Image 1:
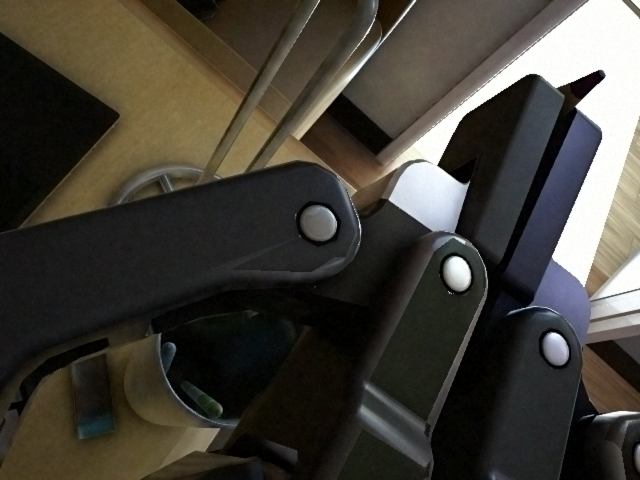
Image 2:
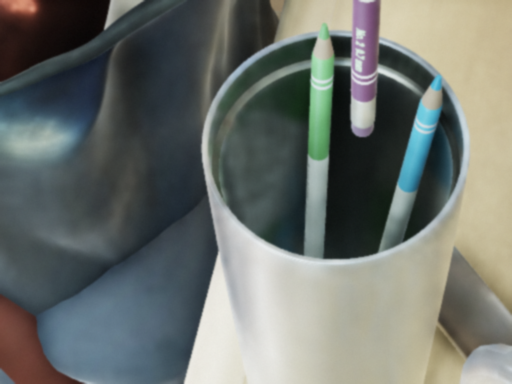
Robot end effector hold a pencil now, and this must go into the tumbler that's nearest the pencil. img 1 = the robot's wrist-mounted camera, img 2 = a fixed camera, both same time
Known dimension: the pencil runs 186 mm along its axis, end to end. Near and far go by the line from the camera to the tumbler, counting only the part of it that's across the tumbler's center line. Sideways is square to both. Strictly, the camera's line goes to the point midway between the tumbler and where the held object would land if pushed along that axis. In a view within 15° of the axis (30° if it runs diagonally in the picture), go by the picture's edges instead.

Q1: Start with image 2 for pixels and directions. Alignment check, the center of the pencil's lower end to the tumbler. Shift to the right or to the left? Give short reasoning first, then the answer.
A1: Leading end at (362,129), tumbler at (335,142)
Gap along the axis ≈ 23.6 mm
Pushed straight in, it lands at (361,168)
Its miss has a component of 26.2 px to the right
Scale that way ≈ 3.41 px/mm
Offset = 26.2 / 3.41 = 7.7 mm
Answer: Left
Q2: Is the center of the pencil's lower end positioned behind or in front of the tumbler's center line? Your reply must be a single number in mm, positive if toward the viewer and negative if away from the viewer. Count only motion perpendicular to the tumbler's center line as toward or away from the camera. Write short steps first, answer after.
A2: Image 2: leading end at (362,129), tumbler at (335,142)
Image 1: leading end at (246,311), tumbler at (238,343)
Let g be the gap along the axis, d the offset away from image 2's camera, and s the offset to the right in image 2
s ≈ 7.7 mm
In image 2 it looks 3.8 mm out along the axis: 0.48 g + 0.88 d - 0.01 s = 3.8
In image 1 it looks 9.6 mm out along the axis: 0.32 g - 0.76 d - 0.57 s = 9.6
Solving: g = 23.6 mm, d = -8.5 mm
Answer: +8.5
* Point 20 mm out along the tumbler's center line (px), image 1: (251,336)
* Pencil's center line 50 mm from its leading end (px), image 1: (286,285)
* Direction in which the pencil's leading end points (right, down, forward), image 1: [-0.42, 0.32, 0.85]
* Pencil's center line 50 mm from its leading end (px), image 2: (365,33)
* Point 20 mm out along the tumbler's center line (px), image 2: (335,108)
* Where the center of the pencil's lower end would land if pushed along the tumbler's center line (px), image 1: (232,321)
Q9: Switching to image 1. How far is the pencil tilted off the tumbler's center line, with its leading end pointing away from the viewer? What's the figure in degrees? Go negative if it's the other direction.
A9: 0
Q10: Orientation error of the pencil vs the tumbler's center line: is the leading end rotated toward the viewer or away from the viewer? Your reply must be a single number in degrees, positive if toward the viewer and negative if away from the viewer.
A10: 0
